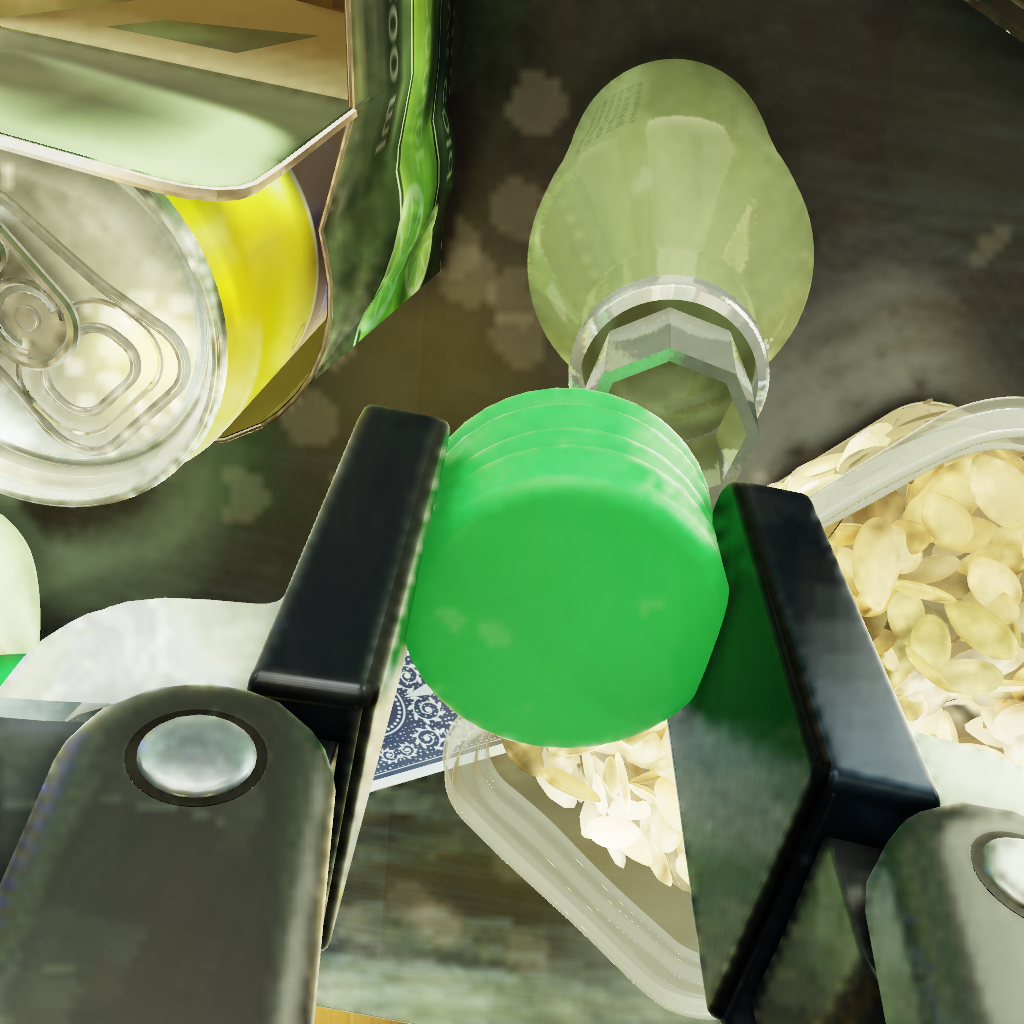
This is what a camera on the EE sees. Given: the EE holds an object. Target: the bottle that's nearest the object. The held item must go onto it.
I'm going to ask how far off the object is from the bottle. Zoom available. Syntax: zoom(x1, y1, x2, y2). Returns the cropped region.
zoom(270, 160, 850, 740)
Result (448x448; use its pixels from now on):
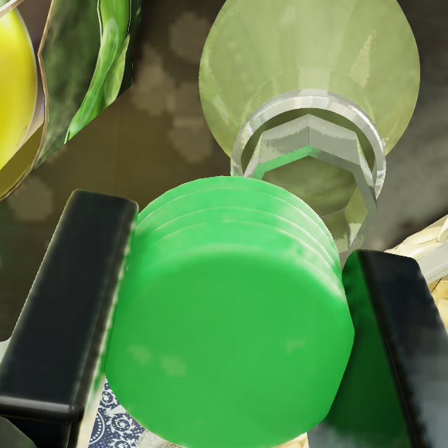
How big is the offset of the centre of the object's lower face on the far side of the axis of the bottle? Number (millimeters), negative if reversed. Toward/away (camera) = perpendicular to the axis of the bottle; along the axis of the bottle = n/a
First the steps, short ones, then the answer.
Leading end at (227, 272), bottle at (307, 211)
Gap along the axis ≈ 28.1 mm
Pushed straight on, it lands at (243, 180)
Its miss has a component of 25.8 px toward the camera
Scale that way ≈ 6.24 px/mm
Offset = 25.8 / 6.24 = 4.1 mm
Answer: -4.1
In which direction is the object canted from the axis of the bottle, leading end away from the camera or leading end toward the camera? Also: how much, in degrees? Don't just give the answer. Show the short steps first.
Leading end at (227, 272)
10 mm back along its center line: (227, 317)
If it were straight, that would be at (219, 317)
The difference has a component of 0.2 px away from the camera
At about 7.95 px/mm, that's 0.2 / 7.95 = 0.0 mm
Its tail end leans asin(0.0 / 10) = 0° that way
Answer: 0°
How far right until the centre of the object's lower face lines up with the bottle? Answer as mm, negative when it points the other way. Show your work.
Leading end at (227, 272), bottle at (307, 211)
Gap along the axis ≈ 28.1 mm
Pushed straight on, it lands at (243, 180)
Its miss has a component of 65.9 px left
Scale that way ≈ 6.8 px/mm
Offset = 65.9 / 6.8 = 9.7 mm
Answer: +9.7
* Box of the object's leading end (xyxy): [119, 171, 336, 360]
